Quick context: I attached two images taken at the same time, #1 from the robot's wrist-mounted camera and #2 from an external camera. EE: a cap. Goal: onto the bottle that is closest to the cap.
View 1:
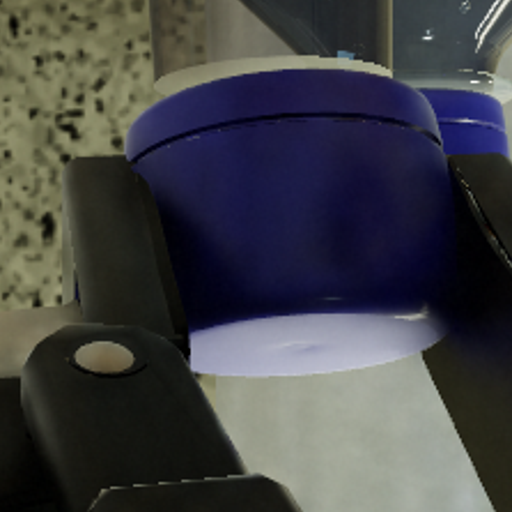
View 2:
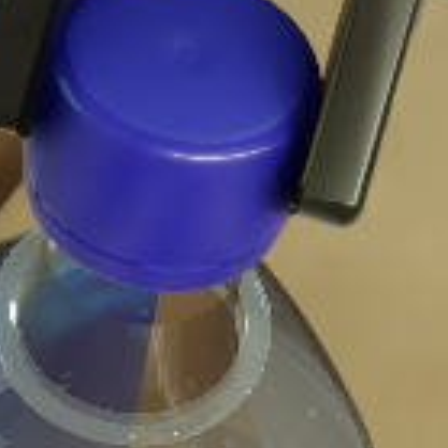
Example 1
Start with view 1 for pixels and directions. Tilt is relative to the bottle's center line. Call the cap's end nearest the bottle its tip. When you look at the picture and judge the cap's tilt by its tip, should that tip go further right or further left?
The tip should go further right.
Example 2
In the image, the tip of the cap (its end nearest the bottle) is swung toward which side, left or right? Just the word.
left
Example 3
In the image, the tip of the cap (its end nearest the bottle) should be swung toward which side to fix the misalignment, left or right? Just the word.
right
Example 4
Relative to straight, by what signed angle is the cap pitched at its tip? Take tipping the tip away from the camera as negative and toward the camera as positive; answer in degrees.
-9°
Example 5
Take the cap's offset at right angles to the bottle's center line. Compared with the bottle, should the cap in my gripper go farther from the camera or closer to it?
It should go farther from the camera.
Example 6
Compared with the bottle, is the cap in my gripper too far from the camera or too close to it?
It's too close to the camera.
